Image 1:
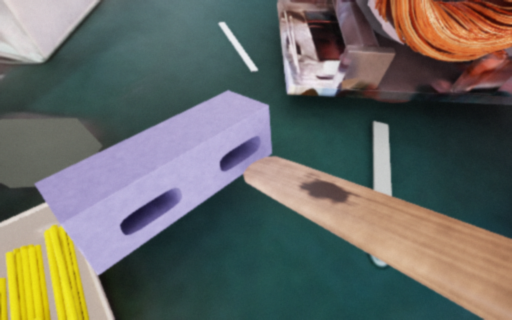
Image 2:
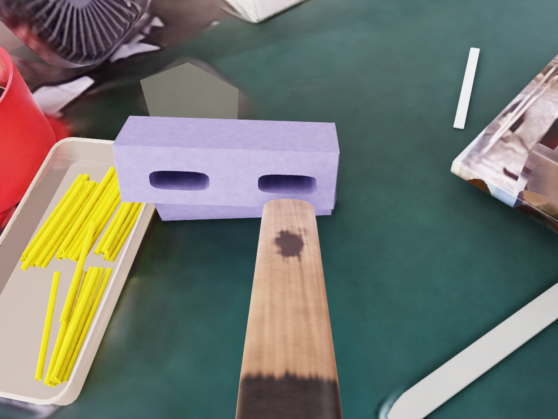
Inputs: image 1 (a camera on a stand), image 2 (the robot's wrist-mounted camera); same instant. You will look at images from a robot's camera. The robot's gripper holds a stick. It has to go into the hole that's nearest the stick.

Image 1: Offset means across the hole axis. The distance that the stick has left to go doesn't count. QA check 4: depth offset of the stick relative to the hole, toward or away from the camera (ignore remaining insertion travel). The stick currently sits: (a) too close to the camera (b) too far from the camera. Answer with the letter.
b
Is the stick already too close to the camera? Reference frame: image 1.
No
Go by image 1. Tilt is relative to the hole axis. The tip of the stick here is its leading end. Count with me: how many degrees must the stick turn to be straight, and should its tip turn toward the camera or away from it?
4 degrees, toward the camera.
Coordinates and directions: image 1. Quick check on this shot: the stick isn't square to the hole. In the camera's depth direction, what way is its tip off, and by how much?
Away from the camera, 4°
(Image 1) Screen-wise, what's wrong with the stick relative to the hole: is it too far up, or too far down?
It's too far down on the screen.
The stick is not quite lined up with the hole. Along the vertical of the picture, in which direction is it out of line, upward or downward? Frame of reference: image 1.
Downward
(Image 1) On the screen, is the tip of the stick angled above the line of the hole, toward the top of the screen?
No
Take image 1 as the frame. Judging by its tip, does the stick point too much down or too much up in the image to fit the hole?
down
